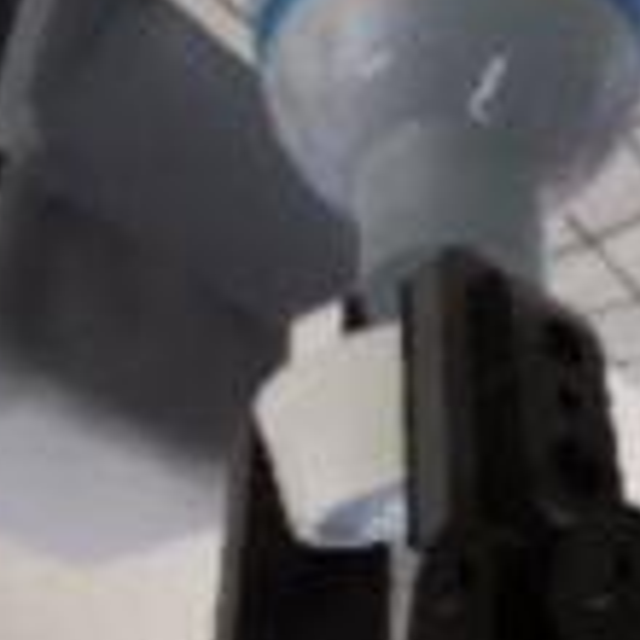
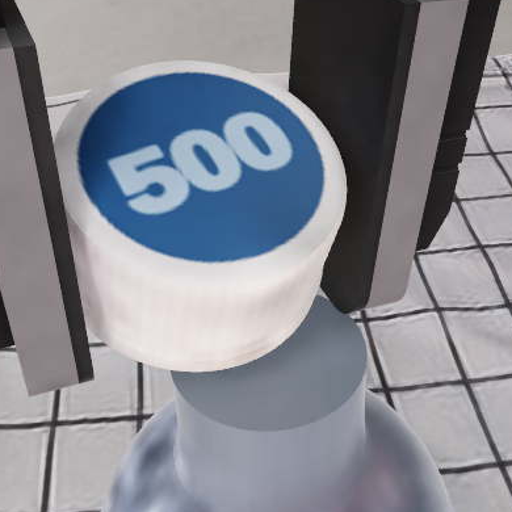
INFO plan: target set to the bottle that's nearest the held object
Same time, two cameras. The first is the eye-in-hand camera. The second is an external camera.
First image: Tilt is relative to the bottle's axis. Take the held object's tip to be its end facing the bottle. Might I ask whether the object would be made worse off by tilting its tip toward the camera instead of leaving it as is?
Yes

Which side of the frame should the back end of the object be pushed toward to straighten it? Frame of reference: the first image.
Left

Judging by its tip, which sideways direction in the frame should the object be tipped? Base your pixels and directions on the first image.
Right

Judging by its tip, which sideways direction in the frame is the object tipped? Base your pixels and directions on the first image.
Left

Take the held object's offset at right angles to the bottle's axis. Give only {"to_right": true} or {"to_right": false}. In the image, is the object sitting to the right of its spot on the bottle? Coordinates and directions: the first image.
{"to_right": false}

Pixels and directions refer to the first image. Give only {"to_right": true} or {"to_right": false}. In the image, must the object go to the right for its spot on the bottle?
{"to_right": true}
